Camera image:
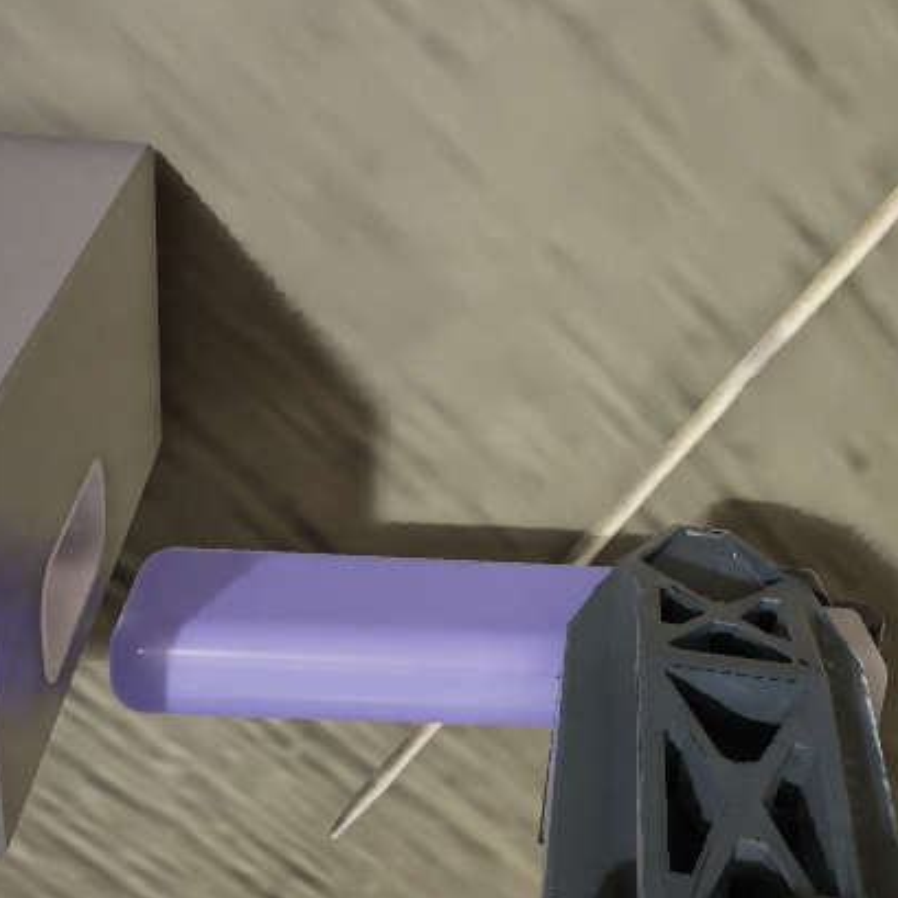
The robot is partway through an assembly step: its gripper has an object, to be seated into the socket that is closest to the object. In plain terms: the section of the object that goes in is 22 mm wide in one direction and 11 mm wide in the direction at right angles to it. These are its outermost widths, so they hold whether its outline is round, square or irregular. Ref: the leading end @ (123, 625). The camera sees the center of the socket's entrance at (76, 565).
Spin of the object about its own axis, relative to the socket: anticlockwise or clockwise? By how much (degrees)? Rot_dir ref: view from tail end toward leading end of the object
clockwise, 7°
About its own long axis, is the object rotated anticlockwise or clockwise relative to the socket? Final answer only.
clockwise
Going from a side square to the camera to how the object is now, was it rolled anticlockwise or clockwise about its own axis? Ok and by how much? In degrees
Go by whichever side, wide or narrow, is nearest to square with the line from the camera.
anticlockwise, 30°
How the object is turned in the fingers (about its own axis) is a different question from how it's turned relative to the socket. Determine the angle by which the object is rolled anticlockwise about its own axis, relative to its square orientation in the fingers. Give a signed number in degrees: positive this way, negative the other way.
-7
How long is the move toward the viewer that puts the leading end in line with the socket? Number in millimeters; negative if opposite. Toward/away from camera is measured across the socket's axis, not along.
+13.0
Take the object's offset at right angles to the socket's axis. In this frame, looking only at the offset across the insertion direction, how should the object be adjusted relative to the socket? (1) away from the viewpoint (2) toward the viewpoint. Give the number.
2
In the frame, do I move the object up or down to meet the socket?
up
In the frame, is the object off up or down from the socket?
down
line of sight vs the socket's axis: 78°
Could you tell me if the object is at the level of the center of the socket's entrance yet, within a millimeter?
no
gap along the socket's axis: 2.7 mm
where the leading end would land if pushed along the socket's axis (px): (97, 624)
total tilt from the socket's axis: 0°
